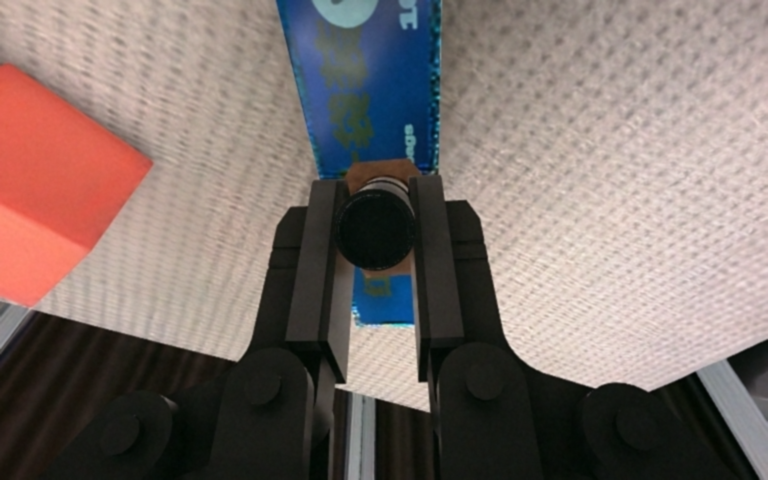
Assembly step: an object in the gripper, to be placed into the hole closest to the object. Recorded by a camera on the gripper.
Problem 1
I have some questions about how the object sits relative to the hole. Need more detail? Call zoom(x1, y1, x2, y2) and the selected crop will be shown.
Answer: zoom(190, 0, 540, 350)
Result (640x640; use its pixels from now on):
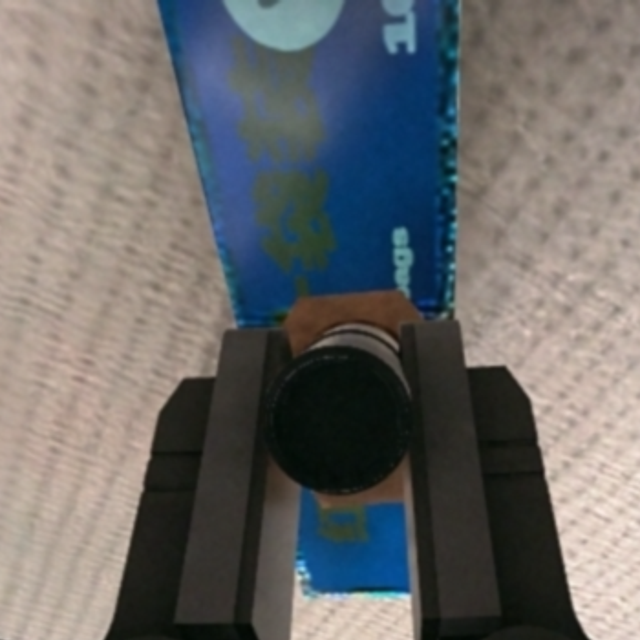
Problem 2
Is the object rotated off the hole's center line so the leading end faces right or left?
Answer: Right
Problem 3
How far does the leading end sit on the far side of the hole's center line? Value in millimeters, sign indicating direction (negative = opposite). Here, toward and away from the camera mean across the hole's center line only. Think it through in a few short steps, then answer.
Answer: Leading end at x=356, y=377, hole at x=355, y=376
Gap along the axis ≈ 5.0 mm
Pushed straight in, it lands at x=357, y=389
Its miss has a component of 12.3 px toward the camera
Scale that way ≈ 5.98 px/mm
Offset = 12.3 / 5.98 = 2.1 mm
=> -2.1
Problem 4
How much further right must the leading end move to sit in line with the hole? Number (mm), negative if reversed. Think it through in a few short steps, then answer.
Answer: Leading end at x=356, y=377, hole at x=355, y=376
Gap along the axis ≈ 5.0 mm
Pushed straight in, it lands at x=357, y=389
Its miss has a component of 0.7 px right
Scale that way ≈ 6.36 px/mm
Offset = 0.7 / 6.36 = 0.1 mm
=> -0.1
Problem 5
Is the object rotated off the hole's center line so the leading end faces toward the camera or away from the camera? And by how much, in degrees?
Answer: 26 degrees away
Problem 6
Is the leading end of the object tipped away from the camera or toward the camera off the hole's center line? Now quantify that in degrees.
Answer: 26 degrees away
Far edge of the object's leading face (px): x=348, y=324
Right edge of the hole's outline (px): x=417, y=369
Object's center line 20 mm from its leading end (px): x=349, y=392
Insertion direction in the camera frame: [0.04, 0.27, 0.96]
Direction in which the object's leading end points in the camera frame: [0.04, -0.17, 0.98]
